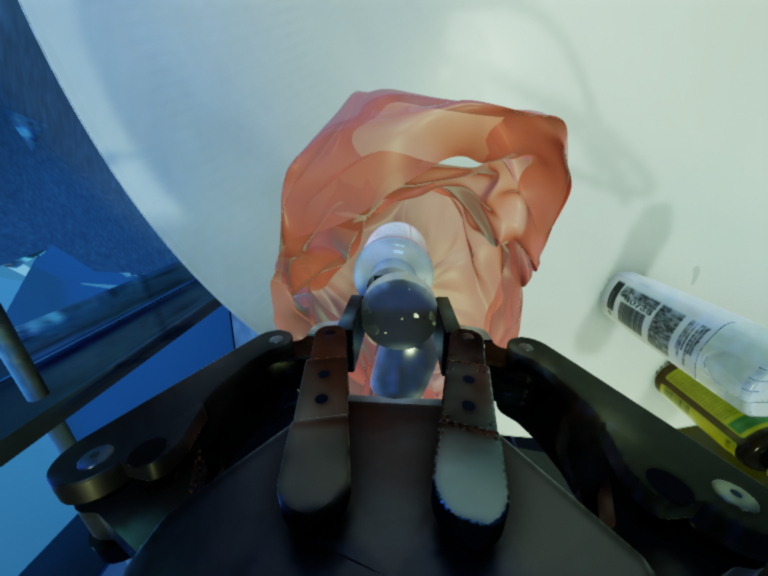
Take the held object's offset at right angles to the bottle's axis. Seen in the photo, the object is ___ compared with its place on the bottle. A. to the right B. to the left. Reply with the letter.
A
